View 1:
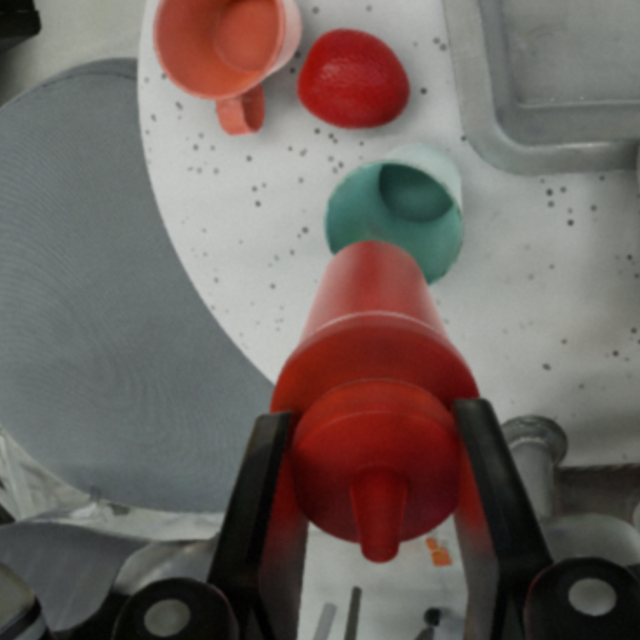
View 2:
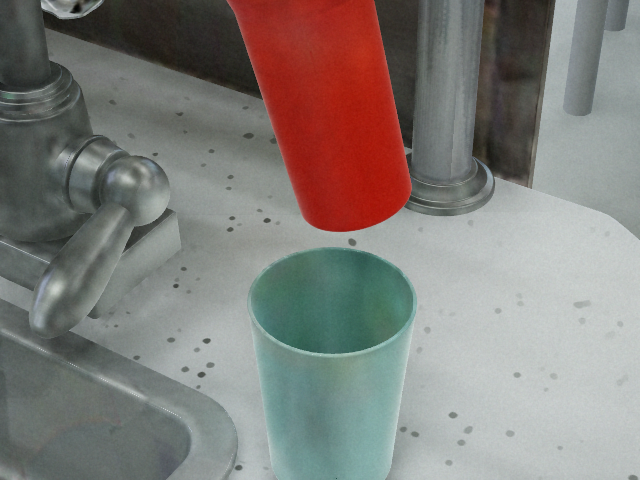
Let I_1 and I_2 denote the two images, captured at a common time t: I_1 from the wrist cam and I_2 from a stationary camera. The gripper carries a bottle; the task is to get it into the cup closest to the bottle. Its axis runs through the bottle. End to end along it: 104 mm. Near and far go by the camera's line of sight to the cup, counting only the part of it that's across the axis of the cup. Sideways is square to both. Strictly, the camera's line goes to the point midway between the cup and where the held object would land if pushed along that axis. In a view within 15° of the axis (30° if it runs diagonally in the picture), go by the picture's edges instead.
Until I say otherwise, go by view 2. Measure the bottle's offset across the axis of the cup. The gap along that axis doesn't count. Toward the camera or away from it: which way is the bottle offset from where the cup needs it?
Away
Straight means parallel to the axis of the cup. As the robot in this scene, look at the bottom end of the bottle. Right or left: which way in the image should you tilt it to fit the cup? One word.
left
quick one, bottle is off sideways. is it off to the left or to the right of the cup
to the right
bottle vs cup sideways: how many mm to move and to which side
7 mm, left
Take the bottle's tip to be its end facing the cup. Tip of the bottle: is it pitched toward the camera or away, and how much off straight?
Toward, 3°
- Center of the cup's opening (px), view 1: [392, 229]
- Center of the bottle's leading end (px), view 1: [372, 289]
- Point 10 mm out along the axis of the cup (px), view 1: [386, 239]
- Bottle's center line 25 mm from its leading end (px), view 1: [373, 321]
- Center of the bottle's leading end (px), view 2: [356, 201]
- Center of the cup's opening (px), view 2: [332, 298]
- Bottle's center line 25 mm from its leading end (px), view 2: [335, 123]
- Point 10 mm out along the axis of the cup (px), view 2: [332, 270]
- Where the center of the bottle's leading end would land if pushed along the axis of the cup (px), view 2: [355, 283]
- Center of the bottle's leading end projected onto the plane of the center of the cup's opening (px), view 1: [390, 254]
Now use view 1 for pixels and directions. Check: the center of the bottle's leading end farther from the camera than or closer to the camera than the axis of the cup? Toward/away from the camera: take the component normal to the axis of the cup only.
Farther
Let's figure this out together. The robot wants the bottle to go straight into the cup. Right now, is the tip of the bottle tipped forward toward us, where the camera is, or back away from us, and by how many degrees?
Back away from us, 11 degrees.
